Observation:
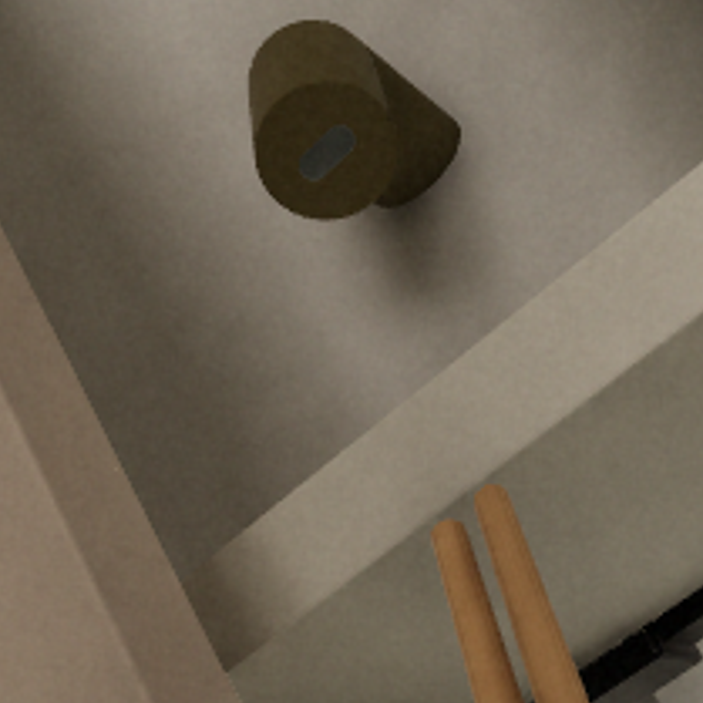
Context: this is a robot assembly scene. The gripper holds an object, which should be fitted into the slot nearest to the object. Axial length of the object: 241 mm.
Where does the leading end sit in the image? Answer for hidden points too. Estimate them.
(468, 513)
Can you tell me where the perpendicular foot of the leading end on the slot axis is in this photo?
(411, 565)
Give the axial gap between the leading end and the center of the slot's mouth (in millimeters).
148.2 mm
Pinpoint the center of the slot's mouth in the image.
(326, 153)
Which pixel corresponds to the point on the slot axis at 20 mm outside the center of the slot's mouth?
(334, 189)
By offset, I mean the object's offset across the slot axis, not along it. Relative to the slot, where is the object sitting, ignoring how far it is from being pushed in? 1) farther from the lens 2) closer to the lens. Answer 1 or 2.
2
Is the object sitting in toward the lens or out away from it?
in
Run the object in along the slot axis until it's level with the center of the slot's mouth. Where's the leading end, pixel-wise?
(360, 114)
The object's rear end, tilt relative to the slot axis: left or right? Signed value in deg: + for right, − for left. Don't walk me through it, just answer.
2
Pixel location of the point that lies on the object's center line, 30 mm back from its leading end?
(516, 661)
